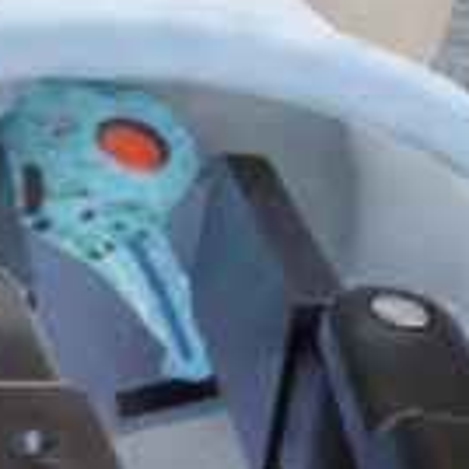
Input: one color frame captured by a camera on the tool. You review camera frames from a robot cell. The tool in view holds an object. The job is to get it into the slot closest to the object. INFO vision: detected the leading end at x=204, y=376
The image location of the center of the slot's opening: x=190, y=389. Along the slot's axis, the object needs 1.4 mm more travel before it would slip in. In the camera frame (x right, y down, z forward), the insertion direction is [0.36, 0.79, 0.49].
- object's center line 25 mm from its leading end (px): x=134, y=255
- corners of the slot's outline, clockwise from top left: x=114, y=393, x=262, y=357, x=269, y=384, x=118, y=421
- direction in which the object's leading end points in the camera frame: [0.46, 0.71, 0.53]
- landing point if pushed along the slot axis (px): x=206, y=383
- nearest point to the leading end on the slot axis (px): x=187, y=382
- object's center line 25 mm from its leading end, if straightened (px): x=153, y=238
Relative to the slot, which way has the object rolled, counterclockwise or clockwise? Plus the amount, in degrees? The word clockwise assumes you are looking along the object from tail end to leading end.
1 deg clockwise
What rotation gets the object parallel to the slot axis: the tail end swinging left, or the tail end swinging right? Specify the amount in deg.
7 deg right
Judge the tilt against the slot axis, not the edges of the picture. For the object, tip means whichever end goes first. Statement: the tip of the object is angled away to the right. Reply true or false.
true
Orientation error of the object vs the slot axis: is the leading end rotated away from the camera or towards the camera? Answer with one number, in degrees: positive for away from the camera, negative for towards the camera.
4
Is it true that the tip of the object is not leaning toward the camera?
Yes
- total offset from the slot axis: 2.3 mm
